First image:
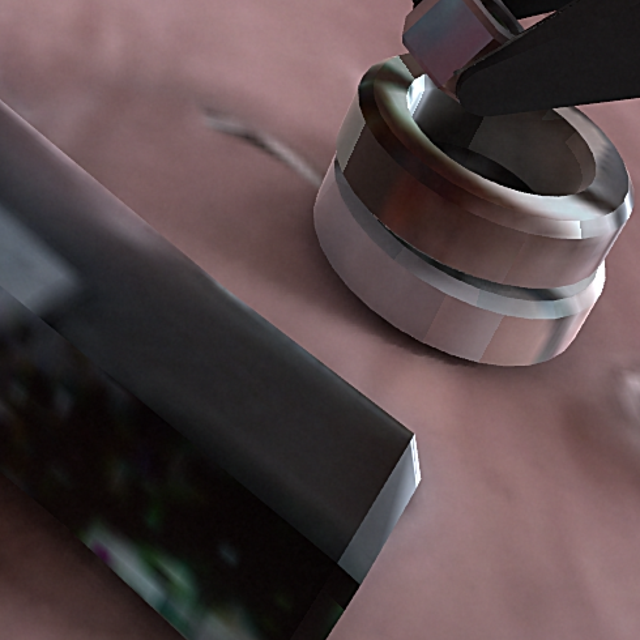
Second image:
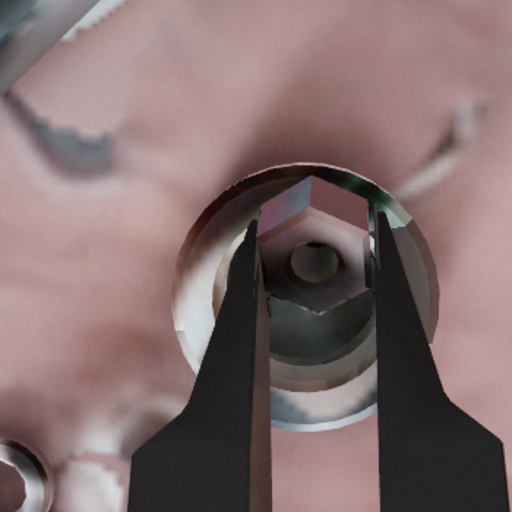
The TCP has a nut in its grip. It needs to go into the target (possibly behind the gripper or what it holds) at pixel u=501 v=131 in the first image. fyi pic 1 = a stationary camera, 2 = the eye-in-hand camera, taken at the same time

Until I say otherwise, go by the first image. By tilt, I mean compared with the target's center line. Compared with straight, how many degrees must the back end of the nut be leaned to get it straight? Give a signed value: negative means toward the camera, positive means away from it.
-12°
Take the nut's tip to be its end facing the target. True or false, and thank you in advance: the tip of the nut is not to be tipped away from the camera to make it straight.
False
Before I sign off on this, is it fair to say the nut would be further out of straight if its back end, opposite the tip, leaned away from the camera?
Yes
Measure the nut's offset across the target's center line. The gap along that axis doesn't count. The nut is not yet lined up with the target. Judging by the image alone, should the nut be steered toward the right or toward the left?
Toward the right
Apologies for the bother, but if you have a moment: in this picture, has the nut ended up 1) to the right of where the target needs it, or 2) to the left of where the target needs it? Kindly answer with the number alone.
2
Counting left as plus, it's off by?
10.4 mm
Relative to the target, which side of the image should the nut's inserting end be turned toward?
Right
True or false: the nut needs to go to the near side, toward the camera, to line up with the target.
False
